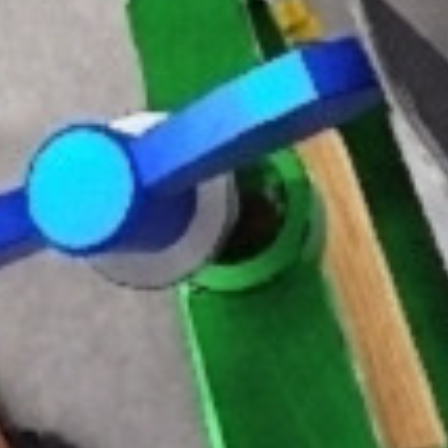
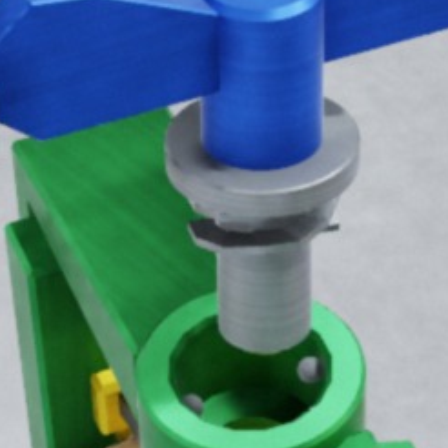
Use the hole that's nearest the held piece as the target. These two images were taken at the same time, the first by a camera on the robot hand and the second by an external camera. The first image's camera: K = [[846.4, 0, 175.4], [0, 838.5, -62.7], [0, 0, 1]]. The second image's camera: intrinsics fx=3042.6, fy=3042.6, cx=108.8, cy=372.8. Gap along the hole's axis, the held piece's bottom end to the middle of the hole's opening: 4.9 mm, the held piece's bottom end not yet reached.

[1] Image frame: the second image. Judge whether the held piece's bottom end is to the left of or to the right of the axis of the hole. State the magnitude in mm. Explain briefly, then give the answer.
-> Leading end at (265, 333), hole at (250, 368)
Gap along the axis ≈ 4.9 mm
Pushed straight in, it lands at (265, 358)
Its miss has a component of 15.6 px to the right
Scale that way ≈ 7.7 px/mm
Offset = 15.6 / 7.7 = 2.0 mm
=> Right, 2.0 mm
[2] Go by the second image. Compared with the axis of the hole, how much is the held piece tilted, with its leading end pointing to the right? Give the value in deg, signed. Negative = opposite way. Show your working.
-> Leading end at (265, 333)
30 mm back along its center line: (262, 139)
If it were straight, that would be at (259, 167)
The difference has a component of 3.7 px to the right
At about 8.19 px/mm, that's 3.7 / 8.19 = 0.5 mm
Its tail end leans asin(0.5 / 30) = 1° that way, so its leading end points to the left
=> -1
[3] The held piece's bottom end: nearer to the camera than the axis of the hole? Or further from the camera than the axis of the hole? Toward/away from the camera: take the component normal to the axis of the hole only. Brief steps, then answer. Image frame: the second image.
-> The second image: leading end at (265, 333), hole at (250, 368)
The first image: leading end at (207, 205), hole at (226, 202)
Let g be the gap along the axis, d the offset away from the second image's camera, and s the offset to the right in the second image
s ≈ 2.0 mm
In the second image it looks 4.5 mm out along the axis: 0.66 g + 0.75 d = 4.5
In the first image it looks 2.0 mm out along the axis: 0.32 g - 0.6 d + 0.73 s = 2.0
Solving: g = 4.9 mm, d = 1.7 mm
=> Further
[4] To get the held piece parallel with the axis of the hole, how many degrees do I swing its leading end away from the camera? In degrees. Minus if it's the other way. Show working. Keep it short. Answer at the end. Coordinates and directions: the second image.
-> Leading end at (265, 333)
30 mm back along its center line: (262, 139)
If it were straight, that would be at (259, 167)
The difference has a component of 31.6 px further from the camera
At about 5.75 px/mm, that's 31.6 / 5.75 = 5.5 mm
Its tail end leans asin(5.5 / 30) = 11° that way, so its leading end points nearer to the camera
=> +11
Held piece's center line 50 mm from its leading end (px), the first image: (87, 188)
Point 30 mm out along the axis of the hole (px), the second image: (244, 206)
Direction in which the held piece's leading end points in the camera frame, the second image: [0.04, 0.79, 0.62]
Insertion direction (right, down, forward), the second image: [0.06, 0.66, 0.75]
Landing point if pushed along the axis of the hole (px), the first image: (214, 211)
